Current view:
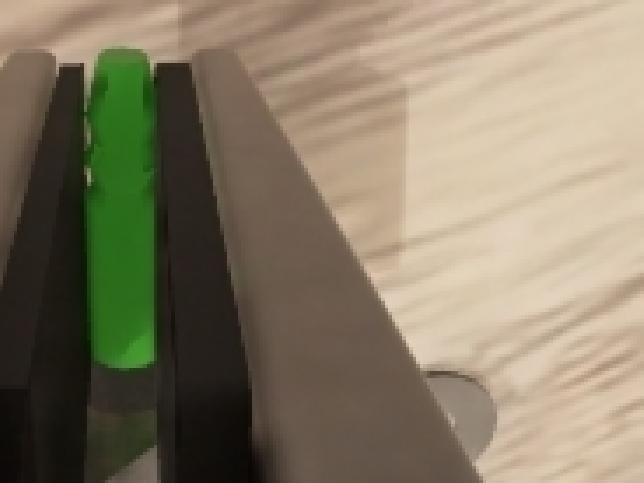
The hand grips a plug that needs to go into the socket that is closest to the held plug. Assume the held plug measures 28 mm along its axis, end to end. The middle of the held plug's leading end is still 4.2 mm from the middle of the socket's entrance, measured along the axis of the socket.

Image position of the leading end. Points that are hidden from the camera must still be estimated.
x=126, y=346
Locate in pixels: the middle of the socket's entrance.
x=126, y=384
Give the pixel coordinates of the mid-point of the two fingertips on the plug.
x=124, y=214
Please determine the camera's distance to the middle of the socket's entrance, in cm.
9.8 cm
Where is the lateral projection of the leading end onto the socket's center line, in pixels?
x=122, y=347
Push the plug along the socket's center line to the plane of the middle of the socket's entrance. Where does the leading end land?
x=130, y=383
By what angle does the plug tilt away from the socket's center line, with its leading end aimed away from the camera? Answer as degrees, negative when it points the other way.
+1
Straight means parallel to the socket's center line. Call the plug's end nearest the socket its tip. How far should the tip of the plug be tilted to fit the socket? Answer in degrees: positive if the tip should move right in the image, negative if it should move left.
+4°
